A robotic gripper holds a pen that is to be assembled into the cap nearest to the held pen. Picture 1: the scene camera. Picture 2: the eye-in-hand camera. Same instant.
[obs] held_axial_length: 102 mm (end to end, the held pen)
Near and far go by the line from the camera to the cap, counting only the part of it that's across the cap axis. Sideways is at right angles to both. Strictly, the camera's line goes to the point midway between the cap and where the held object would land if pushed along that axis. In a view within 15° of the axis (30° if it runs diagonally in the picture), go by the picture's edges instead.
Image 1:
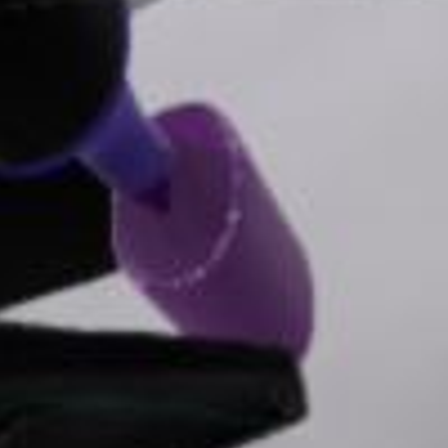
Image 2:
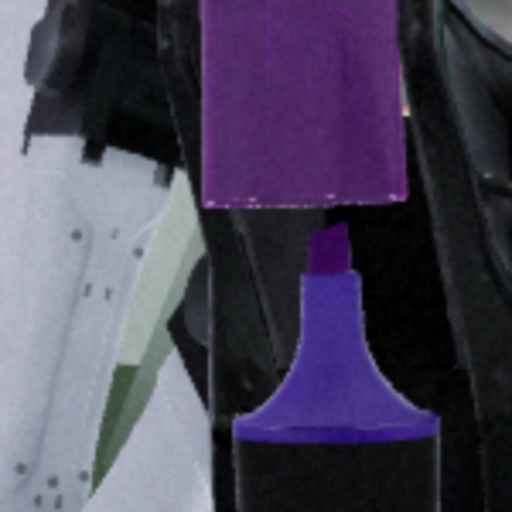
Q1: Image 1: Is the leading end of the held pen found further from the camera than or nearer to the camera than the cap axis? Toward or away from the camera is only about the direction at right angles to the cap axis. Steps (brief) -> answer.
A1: Image 1: leading end at (166, 198), cap at (174, 190)
Image 2: leading end at (329, 222), cap at (304, 201)
Let g be the gap along the axis, d the offset away from image 1's camera, and s the offset to the right in image 1
s ≈ -1.3 mm
In image 1 it looks -0.2 mm out along the axis: 0.67 g + 0.74 d + 0.01 s = -0.2
In image 2 it looks 2.8 mm out along the axis: 1.0 g + 0.04 d - 0.06 s = 2.8
Solving: g = 2.8 mm, d = -2.8 mm
So: Nearer
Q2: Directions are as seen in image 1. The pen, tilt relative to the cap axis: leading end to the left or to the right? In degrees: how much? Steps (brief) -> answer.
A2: Leading end at (166, 198)
30 mm back along its center line: (33, 39)
If it were straight, that would be at (44, 34)
The difference has a component of 11.3 px to the left
At about 10.62 px/mm, that's 11.3 / 10.62 = 1.1 mm
Its back end leans asin(1.1 / 30) = 2° that way, so its leading end points to the right
So: Right, 2°
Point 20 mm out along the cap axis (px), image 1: (101, 89)
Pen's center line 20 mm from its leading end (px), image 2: (334, 373)
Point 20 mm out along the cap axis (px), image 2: (309, 353)
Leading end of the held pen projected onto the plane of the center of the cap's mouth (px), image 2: (328, 200)
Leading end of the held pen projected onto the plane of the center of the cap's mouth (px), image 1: (175, 211)
